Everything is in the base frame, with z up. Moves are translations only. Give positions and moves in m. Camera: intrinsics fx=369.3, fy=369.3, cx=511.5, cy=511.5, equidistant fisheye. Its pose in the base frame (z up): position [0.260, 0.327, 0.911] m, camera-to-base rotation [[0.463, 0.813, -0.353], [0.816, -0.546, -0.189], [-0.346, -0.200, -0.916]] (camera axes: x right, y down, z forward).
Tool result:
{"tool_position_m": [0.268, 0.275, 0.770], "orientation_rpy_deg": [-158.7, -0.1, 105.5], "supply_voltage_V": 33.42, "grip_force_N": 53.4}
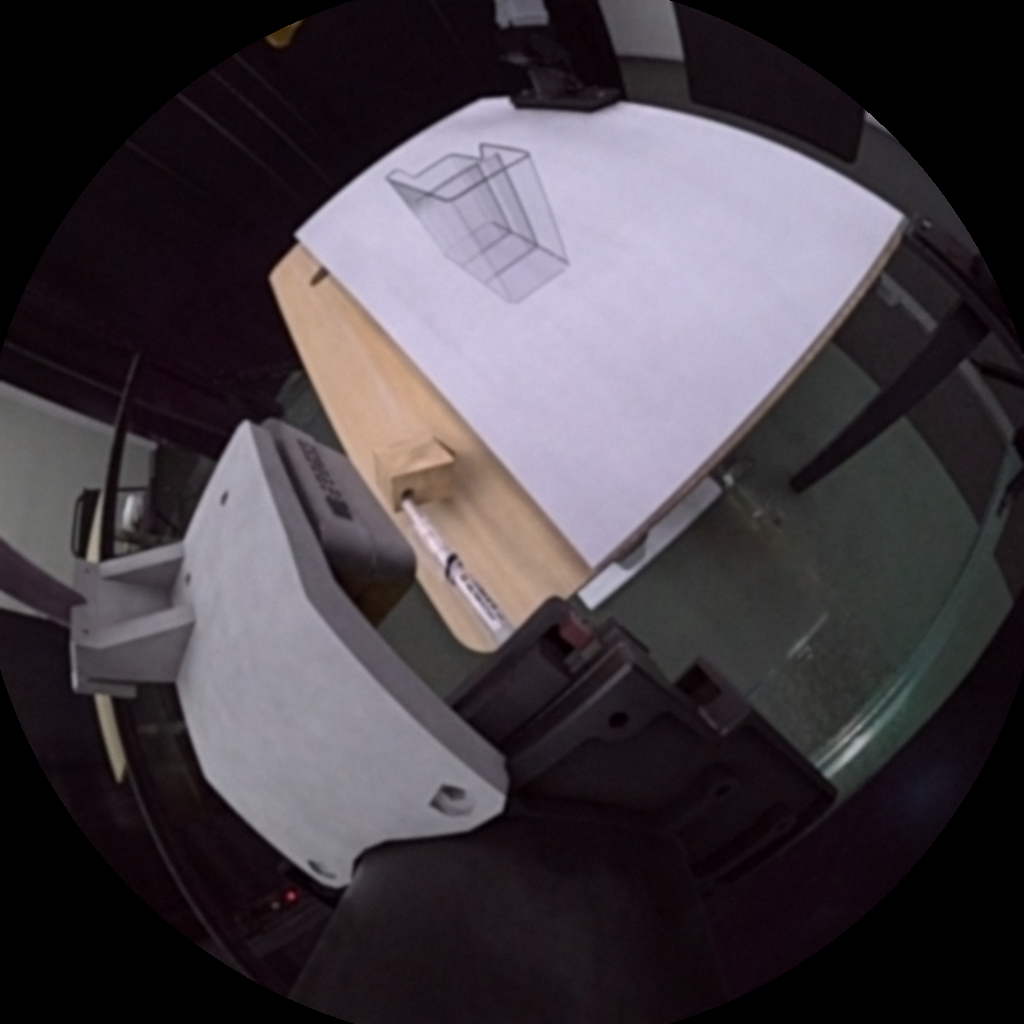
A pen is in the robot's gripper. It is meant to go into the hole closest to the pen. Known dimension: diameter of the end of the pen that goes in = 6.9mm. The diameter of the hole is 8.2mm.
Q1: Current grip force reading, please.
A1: 53.4 N
